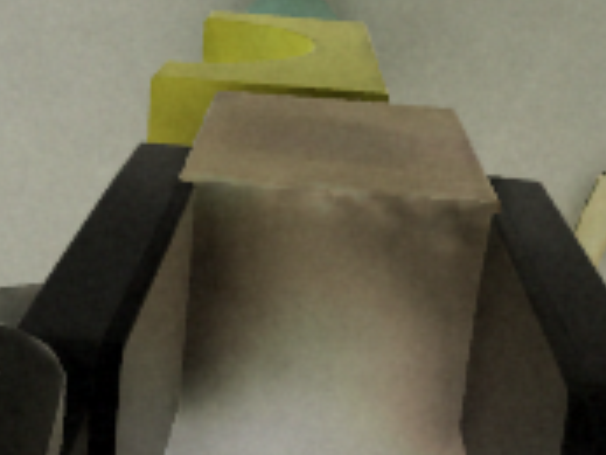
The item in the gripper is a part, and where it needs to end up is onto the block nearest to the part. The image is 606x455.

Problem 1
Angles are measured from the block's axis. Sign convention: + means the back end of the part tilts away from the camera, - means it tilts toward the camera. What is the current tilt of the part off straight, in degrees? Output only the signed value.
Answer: +3
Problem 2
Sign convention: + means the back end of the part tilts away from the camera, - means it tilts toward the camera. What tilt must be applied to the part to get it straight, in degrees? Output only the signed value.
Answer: -3
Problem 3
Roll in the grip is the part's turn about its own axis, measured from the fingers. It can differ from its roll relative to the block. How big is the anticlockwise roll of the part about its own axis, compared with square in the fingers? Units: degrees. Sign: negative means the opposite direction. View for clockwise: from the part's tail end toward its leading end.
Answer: 1
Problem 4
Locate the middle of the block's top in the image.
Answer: (262, 198)
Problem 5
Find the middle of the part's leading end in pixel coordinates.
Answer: (326, 210)
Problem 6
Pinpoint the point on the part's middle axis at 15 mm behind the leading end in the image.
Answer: (327, 269)
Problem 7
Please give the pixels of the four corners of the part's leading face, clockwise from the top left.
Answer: (215, 88), (456, 106), (431, 325), (201, 311)
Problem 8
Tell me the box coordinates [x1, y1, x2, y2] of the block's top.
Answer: [137, 74, 391, 317]
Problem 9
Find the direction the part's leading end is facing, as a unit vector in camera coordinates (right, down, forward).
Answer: [-0.03, -0.20, 0.98]
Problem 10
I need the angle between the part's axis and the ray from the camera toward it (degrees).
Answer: 23
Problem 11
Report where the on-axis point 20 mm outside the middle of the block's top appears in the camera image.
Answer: (249, 265)
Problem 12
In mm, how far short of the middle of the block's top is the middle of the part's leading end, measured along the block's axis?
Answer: 4.1 mm
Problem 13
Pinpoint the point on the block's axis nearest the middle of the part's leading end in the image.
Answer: (260, 210)
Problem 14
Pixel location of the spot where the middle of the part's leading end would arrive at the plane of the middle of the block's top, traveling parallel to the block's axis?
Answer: (326, 199)
